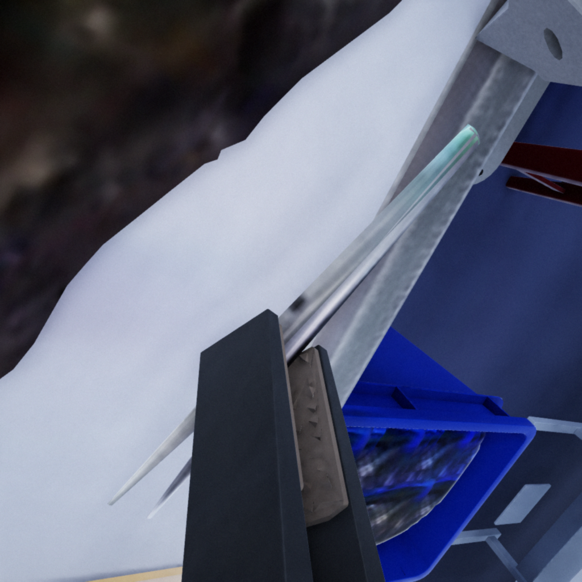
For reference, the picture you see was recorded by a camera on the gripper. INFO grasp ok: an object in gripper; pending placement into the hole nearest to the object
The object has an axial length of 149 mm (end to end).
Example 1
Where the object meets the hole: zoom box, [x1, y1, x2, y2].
[232, 0, 582, 350]
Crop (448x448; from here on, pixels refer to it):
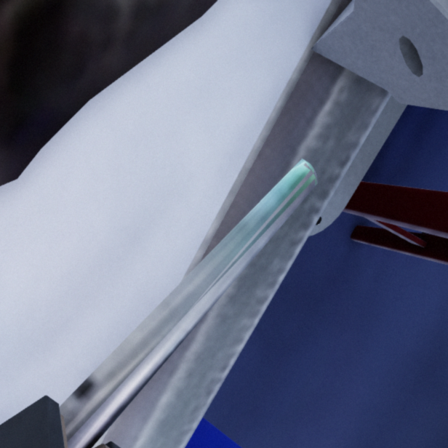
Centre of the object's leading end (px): [312, 168]
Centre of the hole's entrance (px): [411, 56]
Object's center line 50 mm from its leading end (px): [149, 347]
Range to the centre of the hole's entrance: 15.5 cm
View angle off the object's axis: 68.2°
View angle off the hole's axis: 59.9°
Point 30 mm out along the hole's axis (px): [309, 171]
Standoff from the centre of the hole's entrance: 31 mm
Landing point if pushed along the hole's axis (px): [421, 45]
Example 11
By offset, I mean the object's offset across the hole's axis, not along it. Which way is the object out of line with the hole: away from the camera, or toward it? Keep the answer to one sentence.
It is out of line toward the camera.
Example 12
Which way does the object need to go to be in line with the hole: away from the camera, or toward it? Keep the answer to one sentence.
It needs to go away from the camera.
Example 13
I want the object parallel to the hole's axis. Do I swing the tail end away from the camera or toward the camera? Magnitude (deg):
Away, 2.0°
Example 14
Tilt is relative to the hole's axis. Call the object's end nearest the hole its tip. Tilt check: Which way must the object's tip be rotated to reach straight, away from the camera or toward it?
The tip must be rotated 2.0° toward the camera.
